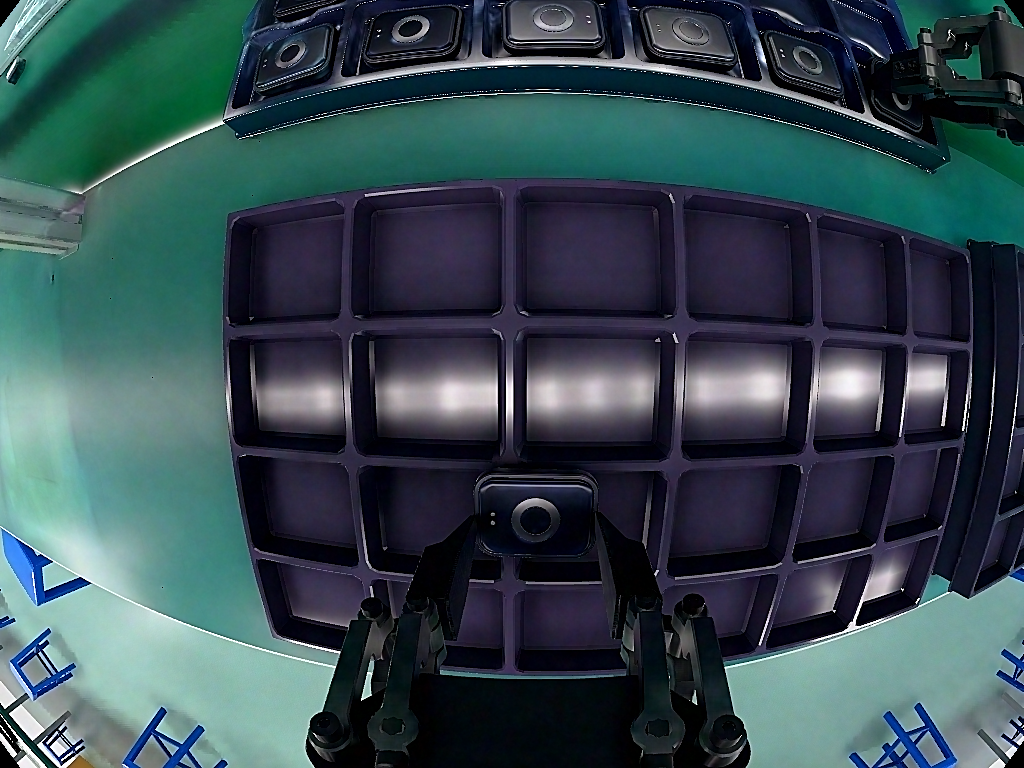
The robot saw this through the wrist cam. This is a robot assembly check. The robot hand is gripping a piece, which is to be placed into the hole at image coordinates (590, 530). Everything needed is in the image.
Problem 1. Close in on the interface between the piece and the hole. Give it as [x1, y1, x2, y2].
[330, 298, 800, 768]
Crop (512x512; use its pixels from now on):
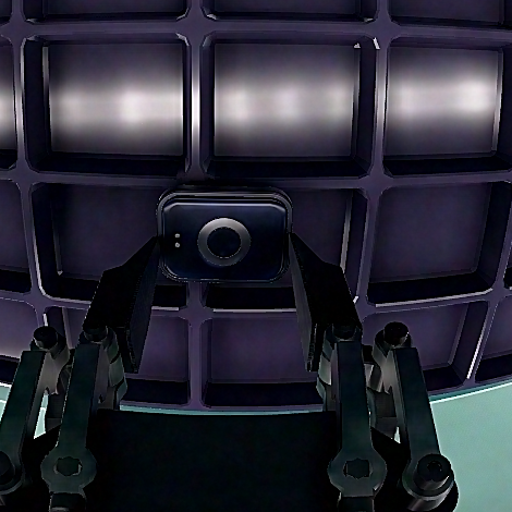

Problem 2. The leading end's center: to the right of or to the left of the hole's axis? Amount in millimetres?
22.5 mm left

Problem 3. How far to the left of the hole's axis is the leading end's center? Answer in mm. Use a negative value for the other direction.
22.5

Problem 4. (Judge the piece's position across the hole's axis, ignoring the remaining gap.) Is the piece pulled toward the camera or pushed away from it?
pulled

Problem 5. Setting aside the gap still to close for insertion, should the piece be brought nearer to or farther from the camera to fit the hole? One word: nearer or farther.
farther

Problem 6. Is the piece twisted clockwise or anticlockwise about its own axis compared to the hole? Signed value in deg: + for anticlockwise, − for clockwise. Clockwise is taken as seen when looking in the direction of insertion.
0

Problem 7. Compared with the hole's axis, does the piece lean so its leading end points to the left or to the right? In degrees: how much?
0°

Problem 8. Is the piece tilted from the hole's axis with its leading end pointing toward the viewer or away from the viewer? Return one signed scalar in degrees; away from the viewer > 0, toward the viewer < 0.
0
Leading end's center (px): (224, 231)
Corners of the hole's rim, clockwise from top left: (200, 188), (370, 187), (355, 307), (200, 310)
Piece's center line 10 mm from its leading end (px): (224, 241)
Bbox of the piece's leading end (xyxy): [159, 184, 290, 274]
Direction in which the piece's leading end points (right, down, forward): [0.07, -0.11, 0.99]
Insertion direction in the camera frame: [0.06, -0.11, 0.99]
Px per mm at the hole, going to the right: 2.4
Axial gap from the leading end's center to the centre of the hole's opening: 2.9 mm
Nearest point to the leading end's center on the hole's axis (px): (284, 256)
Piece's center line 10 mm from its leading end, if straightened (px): (224, 241)
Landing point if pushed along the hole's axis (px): (224, 228)
